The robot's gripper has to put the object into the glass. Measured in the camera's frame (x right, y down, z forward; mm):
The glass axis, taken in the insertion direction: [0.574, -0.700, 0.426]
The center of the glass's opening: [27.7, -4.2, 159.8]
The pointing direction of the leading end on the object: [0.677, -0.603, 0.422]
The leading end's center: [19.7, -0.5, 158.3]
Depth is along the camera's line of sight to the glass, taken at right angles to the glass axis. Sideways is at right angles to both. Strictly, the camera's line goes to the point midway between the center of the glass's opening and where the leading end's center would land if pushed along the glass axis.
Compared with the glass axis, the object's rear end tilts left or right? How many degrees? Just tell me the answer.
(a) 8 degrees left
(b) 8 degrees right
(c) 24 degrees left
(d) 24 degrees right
a

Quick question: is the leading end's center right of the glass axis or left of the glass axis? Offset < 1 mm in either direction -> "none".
left

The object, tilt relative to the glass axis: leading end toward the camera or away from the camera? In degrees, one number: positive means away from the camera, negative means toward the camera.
1

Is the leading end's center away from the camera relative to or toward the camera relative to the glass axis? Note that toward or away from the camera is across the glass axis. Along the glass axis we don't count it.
away
